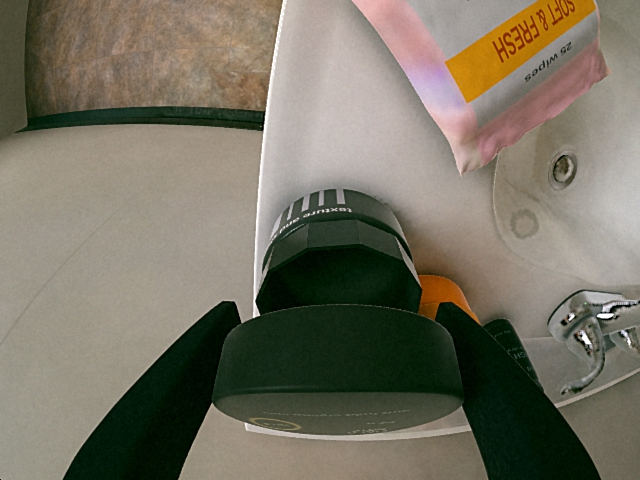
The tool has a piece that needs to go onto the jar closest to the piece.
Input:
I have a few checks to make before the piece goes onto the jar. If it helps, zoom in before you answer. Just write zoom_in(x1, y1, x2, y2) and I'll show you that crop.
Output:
zoom_in(190, 120, 540, 470)
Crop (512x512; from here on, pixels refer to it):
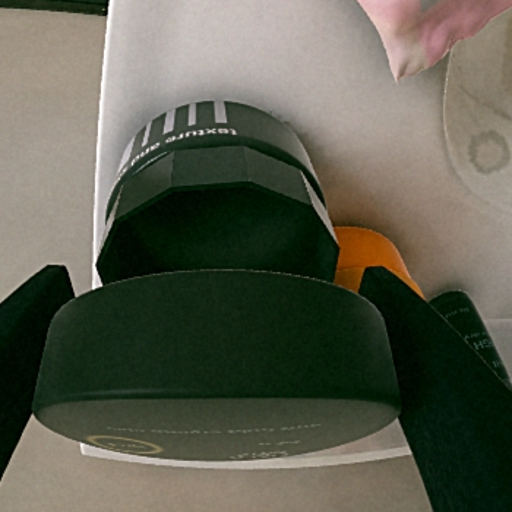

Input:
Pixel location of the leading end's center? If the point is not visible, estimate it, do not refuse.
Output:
(217, 356)

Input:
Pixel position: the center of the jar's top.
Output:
(218, 281)

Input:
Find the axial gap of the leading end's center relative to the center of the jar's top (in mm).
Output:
25 mm

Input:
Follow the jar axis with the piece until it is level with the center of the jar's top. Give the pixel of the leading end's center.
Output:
(215, 273)

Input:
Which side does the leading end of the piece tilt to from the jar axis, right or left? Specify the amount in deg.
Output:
right, 1°

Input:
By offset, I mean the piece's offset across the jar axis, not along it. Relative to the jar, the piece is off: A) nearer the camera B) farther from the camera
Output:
A

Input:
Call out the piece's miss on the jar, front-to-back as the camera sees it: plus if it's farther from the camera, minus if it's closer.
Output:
-3 mm

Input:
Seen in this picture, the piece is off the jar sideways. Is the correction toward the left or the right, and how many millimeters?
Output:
Toward the right, 1 mm

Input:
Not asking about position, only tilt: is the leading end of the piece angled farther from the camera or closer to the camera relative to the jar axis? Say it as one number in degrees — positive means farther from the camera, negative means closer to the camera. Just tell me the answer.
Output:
-9

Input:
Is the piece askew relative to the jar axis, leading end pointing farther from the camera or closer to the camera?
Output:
closer
